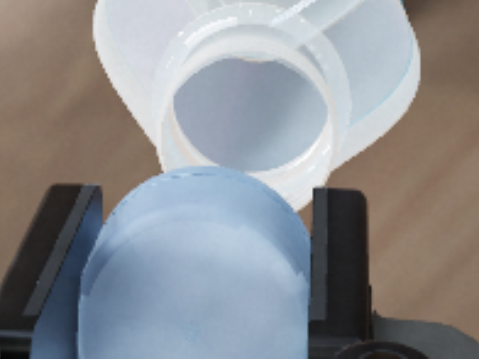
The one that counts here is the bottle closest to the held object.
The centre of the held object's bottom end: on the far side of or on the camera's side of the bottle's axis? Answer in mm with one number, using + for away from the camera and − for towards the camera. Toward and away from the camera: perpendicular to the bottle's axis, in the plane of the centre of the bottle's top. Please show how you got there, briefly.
Leading end at (204, 278), bottle at (246, 139)
Gap along the axis ≈ 14.7 mm
Pushed straight on, it lands at (212, 231)
Its miss has a component of 95.8 px away from the camera
Scale that way ≈ 6.65 px/mm
Offset = 95.8 / 6.65 = 14.4 mm
Final answer: +14.4
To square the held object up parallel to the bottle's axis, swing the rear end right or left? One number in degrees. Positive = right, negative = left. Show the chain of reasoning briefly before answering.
Leading end at (204, 278)
10 mm back along its center line: (197, 311)
If it were straight, that would be at (199, 316)
The difference has a component of 2.1 px left
At about 7.9 px/mm, that's 2.1 / 7.9 = 0.3 mm
Its rear end leans asin(0.3 / 10) = 2° that way, so its leading end points right
Final answer: +2
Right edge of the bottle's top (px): (337, 151)
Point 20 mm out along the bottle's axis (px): (240, 194)
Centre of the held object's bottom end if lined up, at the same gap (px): (242, 178)
